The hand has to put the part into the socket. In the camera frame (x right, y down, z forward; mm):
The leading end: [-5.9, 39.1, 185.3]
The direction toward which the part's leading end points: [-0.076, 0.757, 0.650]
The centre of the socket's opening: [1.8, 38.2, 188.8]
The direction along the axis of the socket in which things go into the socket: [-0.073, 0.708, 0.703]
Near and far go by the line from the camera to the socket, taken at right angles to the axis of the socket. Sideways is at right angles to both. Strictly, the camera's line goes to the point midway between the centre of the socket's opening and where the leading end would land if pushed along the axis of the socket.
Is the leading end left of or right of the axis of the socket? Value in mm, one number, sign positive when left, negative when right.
+7.5
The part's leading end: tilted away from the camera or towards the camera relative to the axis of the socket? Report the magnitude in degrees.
4 degrees towards
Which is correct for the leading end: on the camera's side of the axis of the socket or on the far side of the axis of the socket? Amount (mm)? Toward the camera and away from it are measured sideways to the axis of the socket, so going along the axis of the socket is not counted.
3.7 mm to the camera's side
